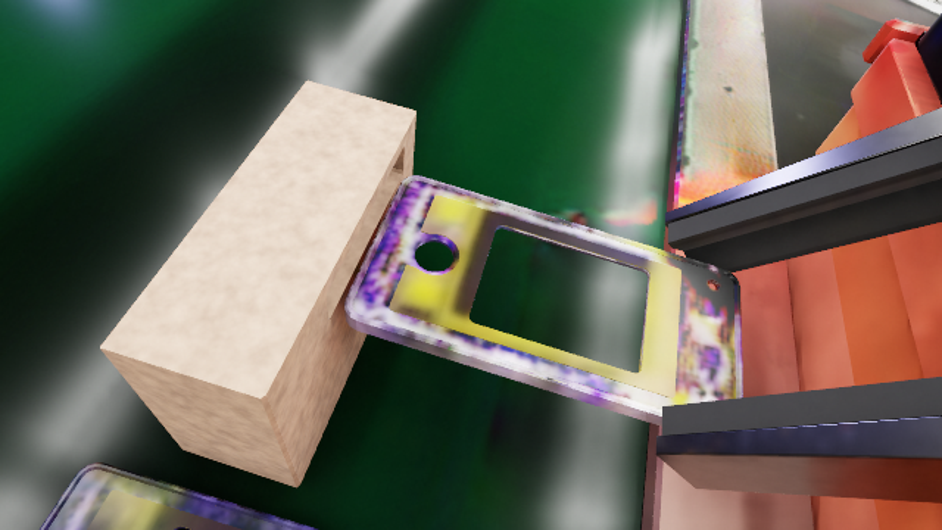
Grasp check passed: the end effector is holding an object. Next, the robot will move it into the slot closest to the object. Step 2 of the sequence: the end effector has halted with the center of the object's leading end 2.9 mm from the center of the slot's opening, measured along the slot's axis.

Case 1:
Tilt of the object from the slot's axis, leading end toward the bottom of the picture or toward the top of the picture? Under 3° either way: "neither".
neither
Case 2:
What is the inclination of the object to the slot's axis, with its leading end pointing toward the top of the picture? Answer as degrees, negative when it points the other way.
+1
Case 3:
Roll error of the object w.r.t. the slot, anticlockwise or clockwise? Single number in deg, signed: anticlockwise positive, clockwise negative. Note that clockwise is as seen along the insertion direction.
+2
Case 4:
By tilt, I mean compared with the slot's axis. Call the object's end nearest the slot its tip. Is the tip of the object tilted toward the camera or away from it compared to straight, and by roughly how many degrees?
Toward the camera, 2°
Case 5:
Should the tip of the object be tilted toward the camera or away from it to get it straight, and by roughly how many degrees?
Away from the camera, 2°
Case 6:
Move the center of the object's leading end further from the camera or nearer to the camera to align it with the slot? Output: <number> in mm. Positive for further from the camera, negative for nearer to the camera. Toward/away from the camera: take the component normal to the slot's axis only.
+0.6
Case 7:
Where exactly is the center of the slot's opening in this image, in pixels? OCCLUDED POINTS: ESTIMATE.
(369, 225)
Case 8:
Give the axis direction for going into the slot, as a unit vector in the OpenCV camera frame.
[-0.96, -0.28, 0.06]
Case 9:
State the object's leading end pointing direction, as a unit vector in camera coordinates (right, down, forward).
[-0.96, -0.29, 0.03]
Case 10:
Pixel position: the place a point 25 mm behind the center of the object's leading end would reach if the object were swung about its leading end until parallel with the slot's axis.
(460, 267)
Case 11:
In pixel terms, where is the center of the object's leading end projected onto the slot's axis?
(379, 228)
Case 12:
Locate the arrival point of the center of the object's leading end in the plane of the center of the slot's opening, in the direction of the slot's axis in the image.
(365, 239)
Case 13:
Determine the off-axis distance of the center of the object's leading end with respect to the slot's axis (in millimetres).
4.0 mm
